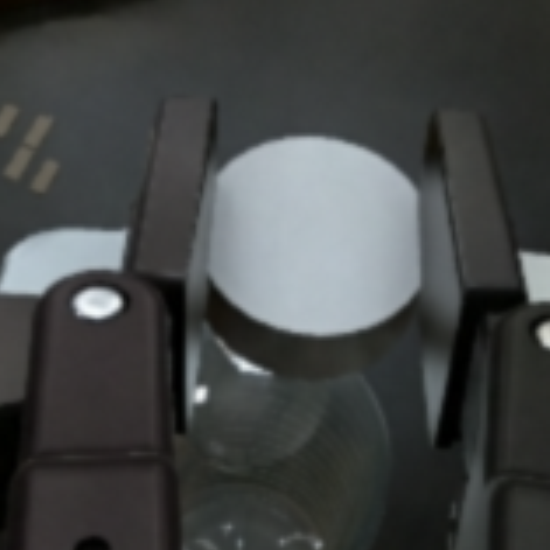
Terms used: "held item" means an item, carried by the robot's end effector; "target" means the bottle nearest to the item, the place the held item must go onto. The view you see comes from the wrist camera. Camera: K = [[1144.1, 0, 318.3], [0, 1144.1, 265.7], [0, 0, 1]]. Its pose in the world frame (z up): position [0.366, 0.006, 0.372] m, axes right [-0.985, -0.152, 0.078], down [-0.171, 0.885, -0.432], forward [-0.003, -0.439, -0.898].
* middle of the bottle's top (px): (253, 377)
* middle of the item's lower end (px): (307, 280)
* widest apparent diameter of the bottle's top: 153 px
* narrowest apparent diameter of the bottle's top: 143 px
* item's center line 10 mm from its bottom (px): (314, 239)
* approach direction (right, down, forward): [-0.08, 0.43, 0.90]
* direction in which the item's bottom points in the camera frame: [-0.09, 0.53, 0.84]
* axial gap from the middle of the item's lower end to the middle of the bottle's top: 4.10 cm
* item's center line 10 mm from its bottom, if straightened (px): (312, 247)
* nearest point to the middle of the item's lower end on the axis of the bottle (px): (262, 271)
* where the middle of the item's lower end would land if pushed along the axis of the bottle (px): (290, 384)

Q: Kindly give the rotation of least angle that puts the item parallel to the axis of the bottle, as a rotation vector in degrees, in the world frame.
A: [-7, 0, 0]

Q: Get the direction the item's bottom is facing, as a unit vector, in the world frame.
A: [0.00, 0.12, -0.99]

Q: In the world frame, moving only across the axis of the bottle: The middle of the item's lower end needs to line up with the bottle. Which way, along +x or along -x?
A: +x

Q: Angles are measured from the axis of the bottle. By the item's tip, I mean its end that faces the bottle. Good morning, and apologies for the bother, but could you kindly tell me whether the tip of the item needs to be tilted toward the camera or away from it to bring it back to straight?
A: Away

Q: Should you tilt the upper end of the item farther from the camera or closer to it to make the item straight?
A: closer

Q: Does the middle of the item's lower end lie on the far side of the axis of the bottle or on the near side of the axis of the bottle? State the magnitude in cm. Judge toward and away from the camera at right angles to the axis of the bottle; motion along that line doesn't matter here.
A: near side, 0.05 cm
